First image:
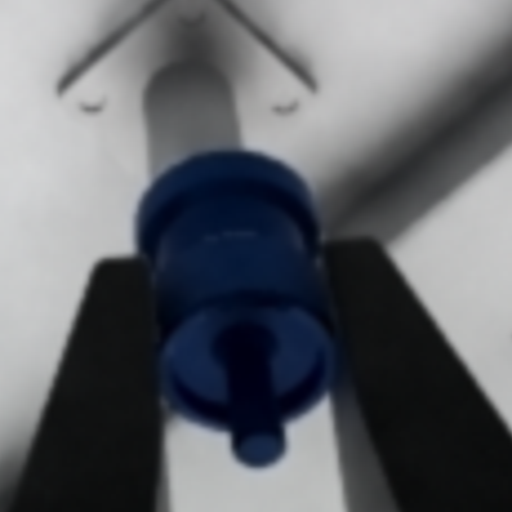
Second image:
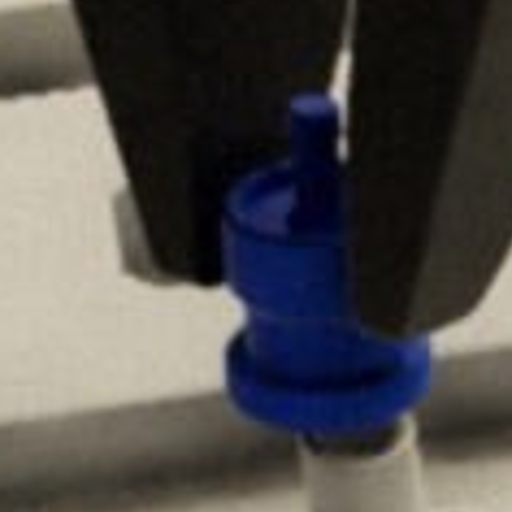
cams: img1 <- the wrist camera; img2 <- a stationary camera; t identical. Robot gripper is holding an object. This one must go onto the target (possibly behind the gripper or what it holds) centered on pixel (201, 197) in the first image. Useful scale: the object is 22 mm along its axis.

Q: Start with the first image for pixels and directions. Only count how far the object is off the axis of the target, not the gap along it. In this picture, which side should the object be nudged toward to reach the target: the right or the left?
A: It should be nudged toward the left.
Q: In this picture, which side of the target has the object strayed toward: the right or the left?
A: It has strayed toward the right.
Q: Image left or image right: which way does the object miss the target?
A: Image right
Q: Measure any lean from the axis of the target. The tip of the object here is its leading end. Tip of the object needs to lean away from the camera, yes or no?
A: Yes
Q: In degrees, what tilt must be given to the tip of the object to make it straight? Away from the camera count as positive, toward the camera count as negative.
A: +7°
